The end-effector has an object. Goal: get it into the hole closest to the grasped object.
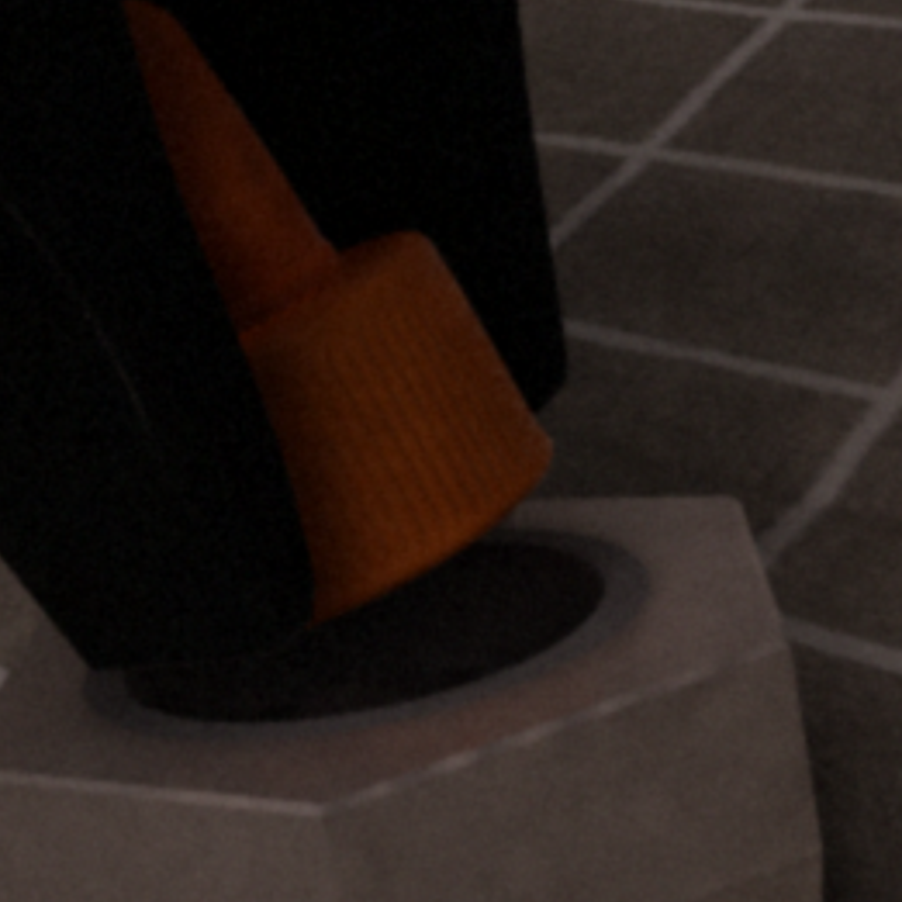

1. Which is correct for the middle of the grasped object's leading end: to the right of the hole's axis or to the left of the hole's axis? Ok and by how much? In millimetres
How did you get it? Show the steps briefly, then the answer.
Leading end at (367, 541), hole at (357, 625)
Gap along the axis ≈ 5.6 mm
Pushed straight in, it lands at (381, 607)
Its miss has a component of 27.6 px to the right
Scale that way ≈ 12.89 px/mm
Offset = 27.6 / 12.89 = 2.1 mm
So: right, 2.1 mm
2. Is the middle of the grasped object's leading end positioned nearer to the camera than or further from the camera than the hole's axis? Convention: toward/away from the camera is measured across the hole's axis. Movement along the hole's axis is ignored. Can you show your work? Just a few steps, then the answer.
Leading end at (367, 541), hole at (357, 625)
Gap along the axis ≈ 5.6 mm
Pushed straight in, it lands at (381, 607)
Its miss has a component of 12.4 px further from the camera
Scale that way ≈ 3.98 px/mm
Offset = 12.4 / 3.98 = 3.1 mm
So: further
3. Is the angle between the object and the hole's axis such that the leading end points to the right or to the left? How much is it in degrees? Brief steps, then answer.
Leading end at (367, 541)
20 mm back along its center line: (248, 319)
If it were straight, that would be at (314, 295)
The difference has a component of 70.4 px to the left
At about 13.25 px/mm, that's 70.4 / 13.25 = 5.3 mm
Its rear end leans asin(5.3 / 20) = 15° that way, so its leading end points to the right
So: right, 15°
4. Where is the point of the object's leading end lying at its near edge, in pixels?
(379, 598)
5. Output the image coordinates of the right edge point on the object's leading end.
(554, 447)
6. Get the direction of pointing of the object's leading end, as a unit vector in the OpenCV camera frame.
[0.50, 0.85, 0.19]
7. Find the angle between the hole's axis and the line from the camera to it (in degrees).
72°
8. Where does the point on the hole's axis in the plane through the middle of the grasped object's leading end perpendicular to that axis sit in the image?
(342, 558)
